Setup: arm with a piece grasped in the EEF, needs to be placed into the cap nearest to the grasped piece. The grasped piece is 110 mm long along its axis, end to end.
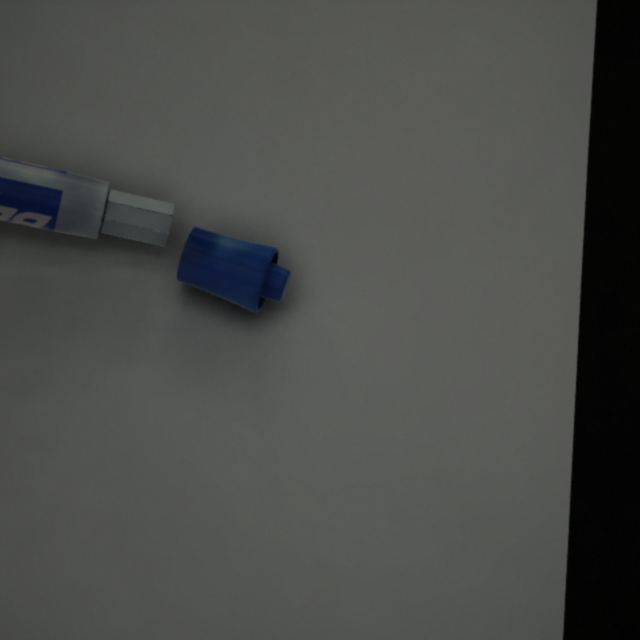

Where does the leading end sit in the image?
(169, 225)

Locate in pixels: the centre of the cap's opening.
(186, 253)

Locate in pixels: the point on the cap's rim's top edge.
(195, 229)

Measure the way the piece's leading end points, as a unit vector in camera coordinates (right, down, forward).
[0.97, 0.21, 0.14]

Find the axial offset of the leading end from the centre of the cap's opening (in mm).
8

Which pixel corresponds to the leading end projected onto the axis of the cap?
(161, 245)

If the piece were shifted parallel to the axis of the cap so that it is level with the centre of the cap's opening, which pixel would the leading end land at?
(194, 233)

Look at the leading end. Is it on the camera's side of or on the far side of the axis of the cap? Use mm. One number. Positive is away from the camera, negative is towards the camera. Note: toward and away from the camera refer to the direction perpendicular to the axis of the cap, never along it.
2

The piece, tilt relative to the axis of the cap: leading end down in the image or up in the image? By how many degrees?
6 degrees up

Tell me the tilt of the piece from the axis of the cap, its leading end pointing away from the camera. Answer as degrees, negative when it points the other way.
14
